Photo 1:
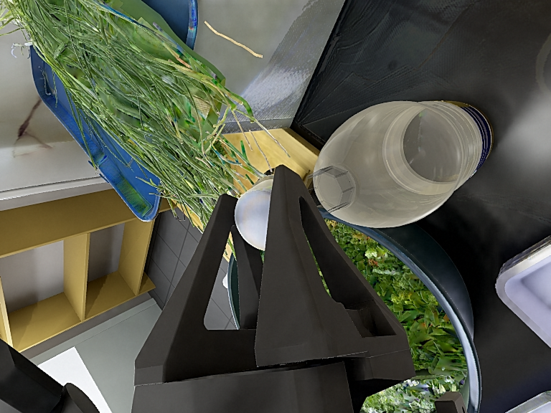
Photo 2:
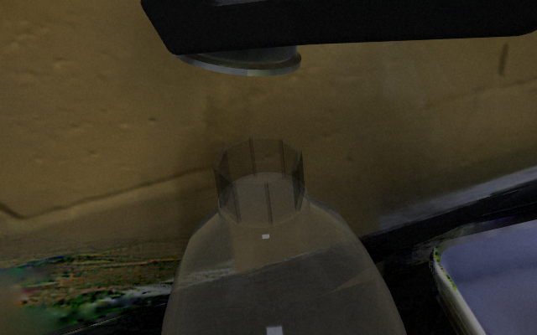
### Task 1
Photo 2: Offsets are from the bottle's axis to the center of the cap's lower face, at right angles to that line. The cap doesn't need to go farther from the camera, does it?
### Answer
Yes, it does.
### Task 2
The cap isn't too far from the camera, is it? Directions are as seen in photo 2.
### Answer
No, it isn't.
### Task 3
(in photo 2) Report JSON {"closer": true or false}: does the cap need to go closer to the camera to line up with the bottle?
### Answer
{"closer": false}
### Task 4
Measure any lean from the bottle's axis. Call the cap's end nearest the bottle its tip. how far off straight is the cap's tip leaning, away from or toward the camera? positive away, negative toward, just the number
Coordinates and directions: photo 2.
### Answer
-8°
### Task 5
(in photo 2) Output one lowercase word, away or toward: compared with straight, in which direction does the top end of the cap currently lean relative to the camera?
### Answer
away
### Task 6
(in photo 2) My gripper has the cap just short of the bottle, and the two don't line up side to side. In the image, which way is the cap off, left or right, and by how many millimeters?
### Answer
Left, 2 mm
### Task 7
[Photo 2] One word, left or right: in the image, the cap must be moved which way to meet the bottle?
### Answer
right
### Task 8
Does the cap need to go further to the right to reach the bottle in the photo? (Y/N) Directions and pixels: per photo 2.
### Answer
Y
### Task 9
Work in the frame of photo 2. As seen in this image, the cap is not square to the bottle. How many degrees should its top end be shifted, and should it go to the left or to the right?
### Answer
14 degrees, to the left
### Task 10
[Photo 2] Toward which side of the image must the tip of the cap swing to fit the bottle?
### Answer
Right
